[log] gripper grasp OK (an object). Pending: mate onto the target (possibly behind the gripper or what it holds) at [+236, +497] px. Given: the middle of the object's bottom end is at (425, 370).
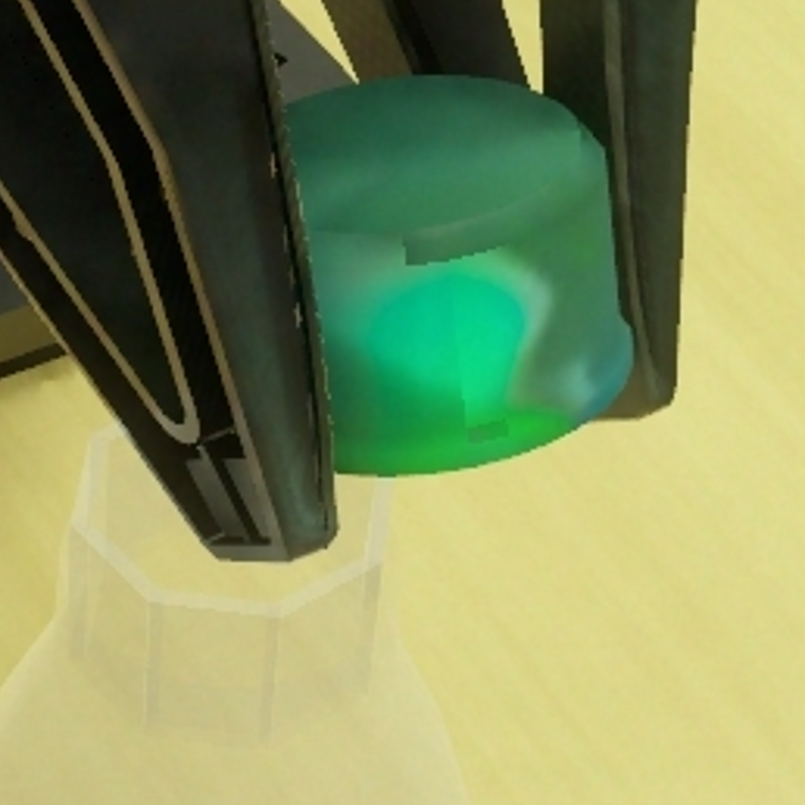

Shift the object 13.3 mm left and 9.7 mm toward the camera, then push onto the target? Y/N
No. Swing the object's back end 11° right and 15° toward the camera, pivoting on its leading end. Then make that move, and guide it straight on.
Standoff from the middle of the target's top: 5.8 mm
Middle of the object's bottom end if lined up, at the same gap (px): (240, 443)
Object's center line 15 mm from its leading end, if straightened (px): (441, 224)
